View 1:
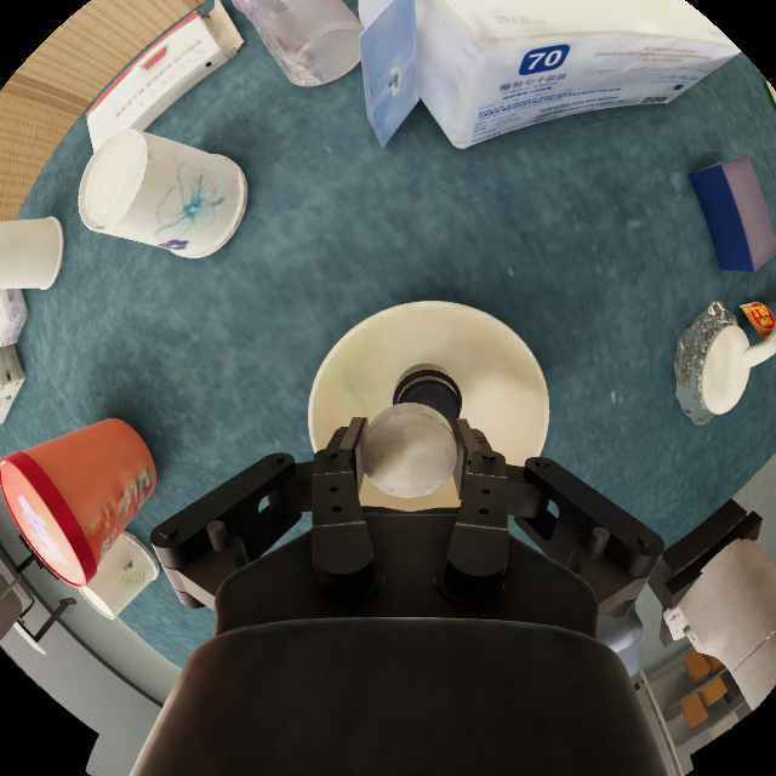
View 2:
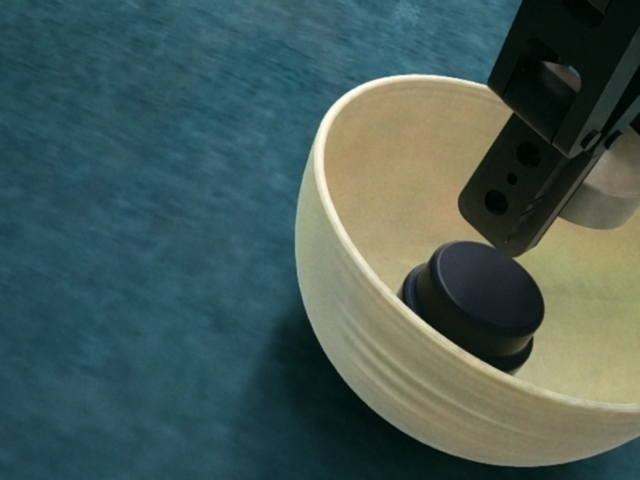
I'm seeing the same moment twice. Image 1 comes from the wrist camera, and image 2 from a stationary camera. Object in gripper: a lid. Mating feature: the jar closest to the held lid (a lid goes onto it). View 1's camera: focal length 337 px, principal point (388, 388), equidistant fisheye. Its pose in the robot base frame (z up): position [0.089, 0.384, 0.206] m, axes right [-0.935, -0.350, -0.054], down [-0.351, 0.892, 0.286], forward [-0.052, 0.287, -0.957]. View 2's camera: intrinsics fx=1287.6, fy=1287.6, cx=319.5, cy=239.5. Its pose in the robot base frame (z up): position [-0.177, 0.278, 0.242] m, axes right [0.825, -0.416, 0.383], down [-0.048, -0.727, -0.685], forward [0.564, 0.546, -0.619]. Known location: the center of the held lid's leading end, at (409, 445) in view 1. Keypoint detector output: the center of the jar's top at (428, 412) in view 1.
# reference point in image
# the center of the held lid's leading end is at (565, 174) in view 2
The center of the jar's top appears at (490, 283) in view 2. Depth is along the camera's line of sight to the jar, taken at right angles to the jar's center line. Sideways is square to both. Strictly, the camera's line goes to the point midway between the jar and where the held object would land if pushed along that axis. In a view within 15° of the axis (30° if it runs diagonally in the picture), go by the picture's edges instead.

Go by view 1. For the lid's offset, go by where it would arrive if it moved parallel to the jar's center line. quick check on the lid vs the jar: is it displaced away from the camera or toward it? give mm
away from the camera, 1.7 mm

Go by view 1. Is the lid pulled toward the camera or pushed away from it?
pushed

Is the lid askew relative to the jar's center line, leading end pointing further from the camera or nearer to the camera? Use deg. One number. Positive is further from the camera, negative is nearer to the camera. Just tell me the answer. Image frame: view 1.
1

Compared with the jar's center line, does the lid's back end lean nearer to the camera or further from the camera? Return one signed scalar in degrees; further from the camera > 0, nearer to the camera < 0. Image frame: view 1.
-1
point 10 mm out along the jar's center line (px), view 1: (430, 419)
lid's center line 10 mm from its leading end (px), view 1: (409, 455)
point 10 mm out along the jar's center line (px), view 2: (508, 258)
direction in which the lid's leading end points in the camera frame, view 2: [-0.40, 0.67, 0.62]
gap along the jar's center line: 34.2 mm
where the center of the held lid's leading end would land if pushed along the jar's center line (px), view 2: (503, 263)
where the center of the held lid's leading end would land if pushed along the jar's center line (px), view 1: (409, 416)

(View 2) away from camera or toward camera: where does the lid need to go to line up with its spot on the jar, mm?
toward camera, 10.9 mm
